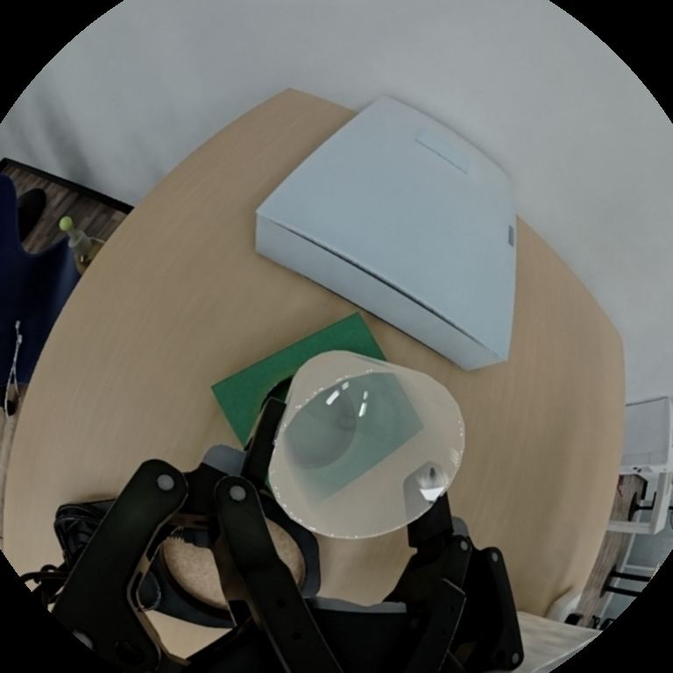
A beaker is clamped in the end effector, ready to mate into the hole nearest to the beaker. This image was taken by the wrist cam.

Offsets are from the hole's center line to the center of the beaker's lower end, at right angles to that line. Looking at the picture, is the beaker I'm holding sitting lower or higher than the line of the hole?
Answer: higher

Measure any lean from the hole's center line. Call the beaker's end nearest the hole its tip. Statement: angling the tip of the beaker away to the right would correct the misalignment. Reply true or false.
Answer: false

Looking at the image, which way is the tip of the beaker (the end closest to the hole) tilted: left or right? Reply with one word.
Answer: right

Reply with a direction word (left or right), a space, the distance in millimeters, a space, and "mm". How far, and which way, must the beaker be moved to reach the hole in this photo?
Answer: left 14.1 mm

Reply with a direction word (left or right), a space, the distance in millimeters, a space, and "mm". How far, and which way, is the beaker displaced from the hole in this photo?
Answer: right 14.1 mm

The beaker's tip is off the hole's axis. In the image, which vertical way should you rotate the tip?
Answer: Down

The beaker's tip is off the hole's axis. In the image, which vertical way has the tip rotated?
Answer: Up

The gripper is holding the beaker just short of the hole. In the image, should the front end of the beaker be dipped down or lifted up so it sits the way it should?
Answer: down
